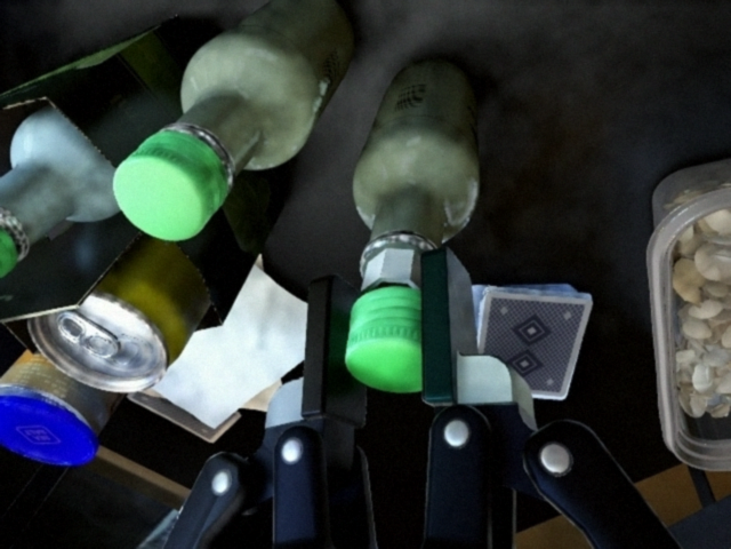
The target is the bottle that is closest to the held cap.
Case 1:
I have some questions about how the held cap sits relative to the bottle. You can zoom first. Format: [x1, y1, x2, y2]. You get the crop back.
[310, 240, 500, 430]
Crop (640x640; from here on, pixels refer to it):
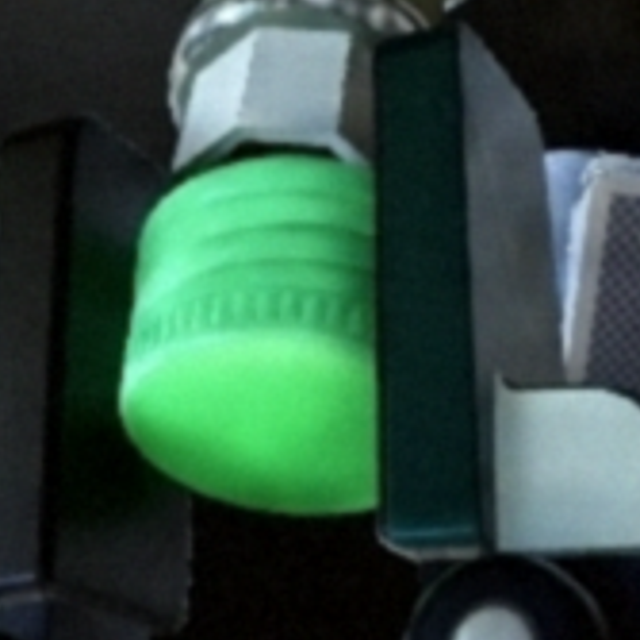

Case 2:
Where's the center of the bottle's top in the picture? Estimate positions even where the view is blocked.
(284, 220)

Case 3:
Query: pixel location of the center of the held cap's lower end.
(305, 247)

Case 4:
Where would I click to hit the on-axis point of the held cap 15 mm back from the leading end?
(290, 412)

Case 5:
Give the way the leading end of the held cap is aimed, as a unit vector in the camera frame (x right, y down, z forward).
[0.12, -0.76, 0.64]

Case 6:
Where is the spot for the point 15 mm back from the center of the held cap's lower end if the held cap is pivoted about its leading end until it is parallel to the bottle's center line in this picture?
(284, 384)

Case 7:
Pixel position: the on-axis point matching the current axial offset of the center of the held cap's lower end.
(274, 278)

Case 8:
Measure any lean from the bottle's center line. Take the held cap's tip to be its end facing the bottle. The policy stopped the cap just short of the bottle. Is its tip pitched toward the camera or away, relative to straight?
Its tip is pitched toward the camera.

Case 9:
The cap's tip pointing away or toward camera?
toward

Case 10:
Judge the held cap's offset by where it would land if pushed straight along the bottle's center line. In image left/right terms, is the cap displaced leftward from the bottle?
No

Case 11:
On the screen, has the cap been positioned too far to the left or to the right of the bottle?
It has been positioned too far to the right.

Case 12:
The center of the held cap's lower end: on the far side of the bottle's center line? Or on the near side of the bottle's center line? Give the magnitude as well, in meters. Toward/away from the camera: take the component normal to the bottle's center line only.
near side, 0.0039 m

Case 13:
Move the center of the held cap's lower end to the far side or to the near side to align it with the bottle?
far side
